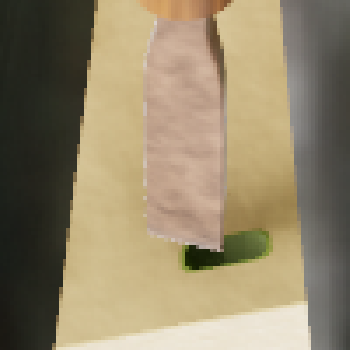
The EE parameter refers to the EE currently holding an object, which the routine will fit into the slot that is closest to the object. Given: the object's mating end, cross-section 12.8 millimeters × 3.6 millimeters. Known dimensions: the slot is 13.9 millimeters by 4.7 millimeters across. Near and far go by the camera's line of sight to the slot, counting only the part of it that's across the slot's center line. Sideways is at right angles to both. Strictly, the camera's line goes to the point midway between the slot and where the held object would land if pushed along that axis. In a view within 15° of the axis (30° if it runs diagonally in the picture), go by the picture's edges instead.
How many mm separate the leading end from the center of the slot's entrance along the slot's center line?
4 mm

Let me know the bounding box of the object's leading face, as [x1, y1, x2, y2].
[148, 230, 222, 252]

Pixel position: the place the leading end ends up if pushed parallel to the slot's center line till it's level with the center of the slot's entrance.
(192, 253)

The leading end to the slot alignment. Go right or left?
Right

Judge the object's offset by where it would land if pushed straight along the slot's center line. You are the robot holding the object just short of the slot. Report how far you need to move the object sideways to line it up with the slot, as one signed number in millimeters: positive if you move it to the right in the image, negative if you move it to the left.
+5 mm

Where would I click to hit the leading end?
(185, 241)

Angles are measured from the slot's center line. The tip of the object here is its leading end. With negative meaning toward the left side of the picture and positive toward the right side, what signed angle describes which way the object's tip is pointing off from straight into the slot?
-14°

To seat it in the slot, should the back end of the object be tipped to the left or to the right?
left

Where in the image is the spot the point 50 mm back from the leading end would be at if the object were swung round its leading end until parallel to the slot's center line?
(91, 78)

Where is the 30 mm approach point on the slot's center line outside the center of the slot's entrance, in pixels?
(177, 160)

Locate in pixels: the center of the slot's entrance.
(225, 250)

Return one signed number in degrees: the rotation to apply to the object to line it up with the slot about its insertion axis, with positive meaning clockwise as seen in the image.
-17

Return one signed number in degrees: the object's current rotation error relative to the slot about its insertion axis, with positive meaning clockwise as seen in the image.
17

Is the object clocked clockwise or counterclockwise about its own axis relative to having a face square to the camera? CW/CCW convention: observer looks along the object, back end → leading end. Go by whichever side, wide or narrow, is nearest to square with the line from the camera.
Clockwise

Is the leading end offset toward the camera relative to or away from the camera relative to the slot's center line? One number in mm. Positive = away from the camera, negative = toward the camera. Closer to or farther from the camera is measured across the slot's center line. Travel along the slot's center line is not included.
3

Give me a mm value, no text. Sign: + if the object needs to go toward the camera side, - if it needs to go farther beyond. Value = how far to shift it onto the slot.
3
